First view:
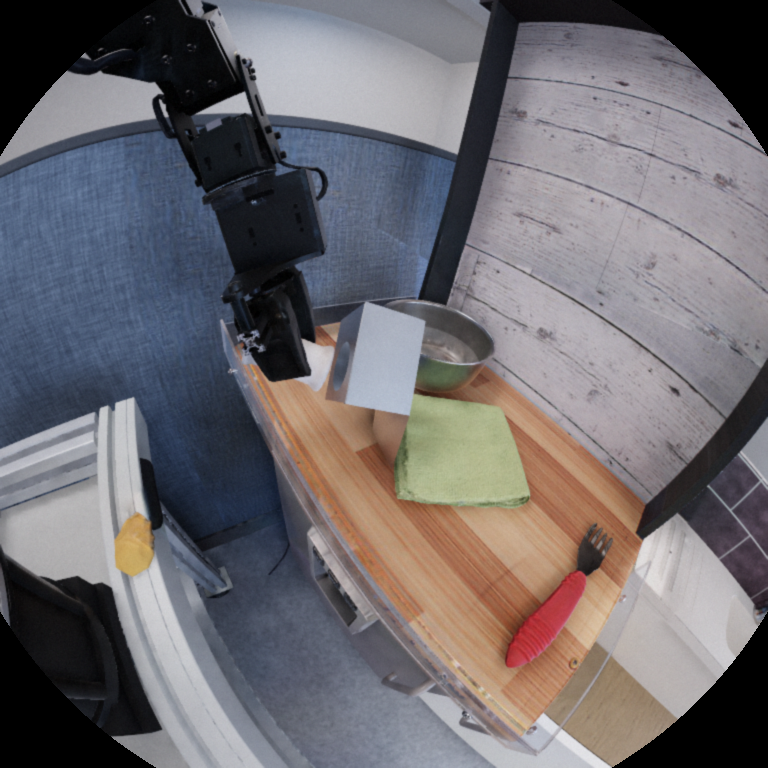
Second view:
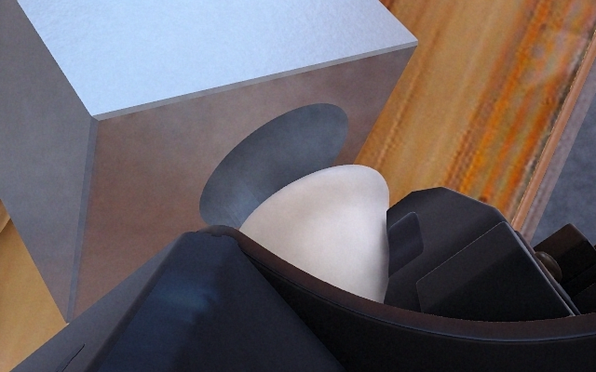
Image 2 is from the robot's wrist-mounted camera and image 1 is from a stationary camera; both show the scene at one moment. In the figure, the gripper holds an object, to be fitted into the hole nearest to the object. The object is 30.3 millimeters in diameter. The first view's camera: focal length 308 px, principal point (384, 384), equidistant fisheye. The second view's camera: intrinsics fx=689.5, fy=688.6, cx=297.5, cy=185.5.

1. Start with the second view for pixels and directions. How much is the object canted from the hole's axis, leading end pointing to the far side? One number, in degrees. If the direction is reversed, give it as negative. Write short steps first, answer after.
Leading end at (308, 217)
10 mm back along its center line: (333, 262)
If it were straight, that would be at (340, 260)
The difference has a component of 1.5 px to the near side
At about 1.71 px/mm, that's 1.5 / 1.71 = 0.9 mm
Its back end leans asin(0.9 / 10) = 5° that way, so its leading end points to the far side
So: 5

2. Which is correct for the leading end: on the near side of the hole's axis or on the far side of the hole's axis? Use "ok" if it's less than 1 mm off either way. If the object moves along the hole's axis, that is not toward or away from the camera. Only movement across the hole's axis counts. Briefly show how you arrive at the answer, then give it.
The second view: leading end at (308, 217), hole at (276, 169)
The first view: leading end at (325, 369), hole at (340, 366)
Let g be the gap along the axis, d the offset away from the second view's camera, and s the offset to the right in the second view
s ≈ -0.8 mm
In the second view it looks 10.3 mm out along the axis: 0.9 g + 0.44 d = 10.3
In the first view it looks 4.2 mm across the axis (down is positive): 0.7 d + 0.71 s = 4.2
Solving: g = 8.1 mm, d = 6.8 mm
So: far side

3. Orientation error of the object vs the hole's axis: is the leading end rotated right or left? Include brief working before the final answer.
Leading end at (308, 217)
10 mm back along its center line: (333, 262)
If it were straight, that would be at (340, 260)
The difference has a component of 6.9 px left
At about 5.77 px/mm, that's 6.9 / 5.77 = 1.2 mm
Its back end leans asin(1.2 / 10) = 7° that way, so its leading end points right
So: right
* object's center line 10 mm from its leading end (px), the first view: (310, 363)
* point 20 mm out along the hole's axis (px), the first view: (309, 359)
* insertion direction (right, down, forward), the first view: [0.90, 0.20, 0.39]
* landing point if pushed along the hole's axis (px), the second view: (283, 185)
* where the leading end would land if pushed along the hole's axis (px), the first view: (337, 372)
